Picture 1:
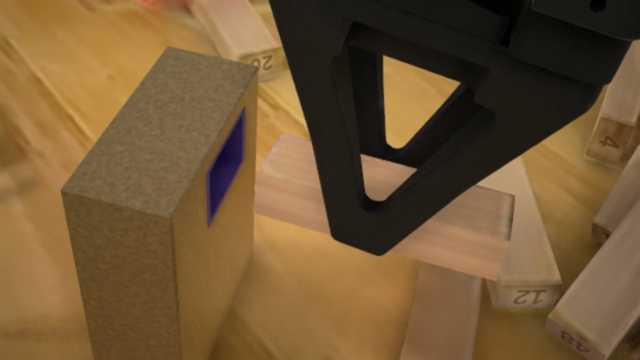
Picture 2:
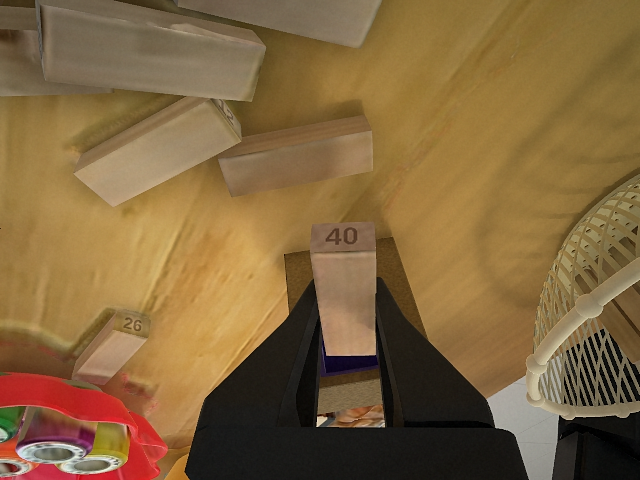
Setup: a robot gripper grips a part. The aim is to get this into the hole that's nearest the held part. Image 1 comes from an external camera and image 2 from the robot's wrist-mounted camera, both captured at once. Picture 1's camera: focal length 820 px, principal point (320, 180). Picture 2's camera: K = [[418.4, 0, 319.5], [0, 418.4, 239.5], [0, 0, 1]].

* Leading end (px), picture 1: (266, 172)
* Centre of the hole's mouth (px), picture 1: (226, 166)
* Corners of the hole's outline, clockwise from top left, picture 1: (242, 113), (241, 160), (210, 220), (209, 172)
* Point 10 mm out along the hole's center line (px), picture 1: (261, 174)
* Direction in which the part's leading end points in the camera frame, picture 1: [-0.96, -0.26, 0.13]
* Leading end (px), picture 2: (350, 342)
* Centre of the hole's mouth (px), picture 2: (350, 351)
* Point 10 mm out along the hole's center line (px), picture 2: (349, 340)
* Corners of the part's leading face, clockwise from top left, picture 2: (327, 329), (374, 328), (375, 355), (326, 356)
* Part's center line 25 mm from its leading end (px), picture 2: (348, 309)
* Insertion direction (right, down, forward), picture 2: [0.10, 0.68, 0.72]
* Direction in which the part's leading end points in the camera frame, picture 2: [0.09, 0.70, 0.71]
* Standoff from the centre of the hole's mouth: 11.8 mm
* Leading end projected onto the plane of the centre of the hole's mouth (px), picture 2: (352, 355)
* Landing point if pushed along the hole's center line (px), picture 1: (226, 162)
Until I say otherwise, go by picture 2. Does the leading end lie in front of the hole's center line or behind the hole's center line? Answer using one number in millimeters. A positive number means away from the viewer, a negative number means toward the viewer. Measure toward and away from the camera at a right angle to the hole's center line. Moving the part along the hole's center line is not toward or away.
-1.9
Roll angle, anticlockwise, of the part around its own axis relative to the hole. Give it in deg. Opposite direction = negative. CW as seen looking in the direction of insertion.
-9
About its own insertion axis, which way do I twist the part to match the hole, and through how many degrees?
Counterclockwise, through 9 degrees.
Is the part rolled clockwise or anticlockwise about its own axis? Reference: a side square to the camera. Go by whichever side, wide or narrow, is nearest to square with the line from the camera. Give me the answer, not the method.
Clockwise
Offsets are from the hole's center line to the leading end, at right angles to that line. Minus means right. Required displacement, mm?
0.7 mm
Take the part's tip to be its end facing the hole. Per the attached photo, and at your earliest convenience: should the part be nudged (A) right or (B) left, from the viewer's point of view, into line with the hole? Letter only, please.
B
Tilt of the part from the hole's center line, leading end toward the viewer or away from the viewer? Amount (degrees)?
Toward, 1°
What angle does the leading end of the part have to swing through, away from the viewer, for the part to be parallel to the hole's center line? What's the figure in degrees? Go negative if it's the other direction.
1
